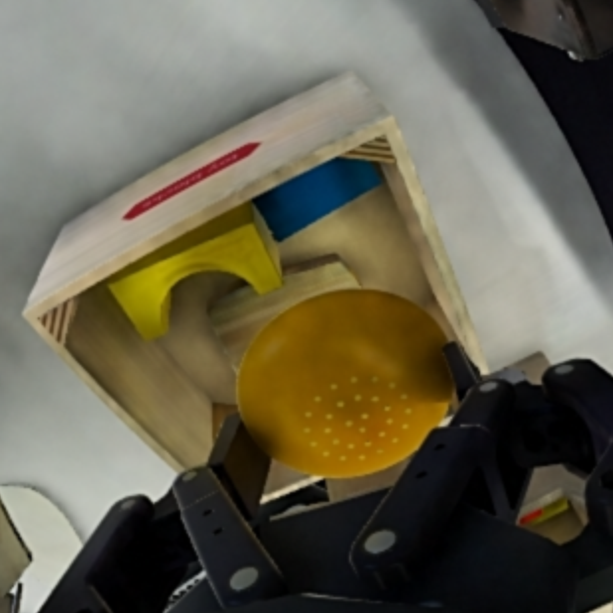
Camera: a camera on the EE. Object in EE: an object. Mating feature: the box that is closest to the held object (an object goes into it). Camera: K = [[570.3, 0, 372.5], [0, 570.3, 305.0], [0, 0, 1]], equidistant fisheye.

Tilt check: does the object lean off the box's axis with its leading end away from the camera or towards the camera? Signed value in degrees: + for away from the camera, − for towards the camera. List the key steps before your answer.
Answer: If it were straight, the object would be seen about 44° from end-on
It's seen about 38° from end-on
Its back end leans 44 - 38 = 6° towards the camera, so its leading end points away from the camera
So: 6
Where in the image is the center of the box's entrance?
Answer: [286, 366]
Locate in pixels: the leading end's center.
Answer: [345, 381]
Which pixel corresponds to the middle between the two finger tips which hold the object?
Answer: [353, 397]
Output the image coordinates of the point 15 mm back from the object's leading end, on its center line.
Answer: [354, 409]
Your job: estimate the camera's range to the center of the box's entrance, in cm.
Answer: 19.9 cm
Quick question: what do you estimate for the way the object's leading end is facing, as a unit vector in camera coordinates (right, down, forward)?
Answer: [-0.22, -0.47, 0.85]
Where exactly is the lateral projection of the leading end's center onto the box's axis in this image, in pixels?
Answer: [291, 396]
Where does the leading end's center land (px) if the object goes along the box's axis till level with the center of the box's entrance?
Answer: [337, 352]
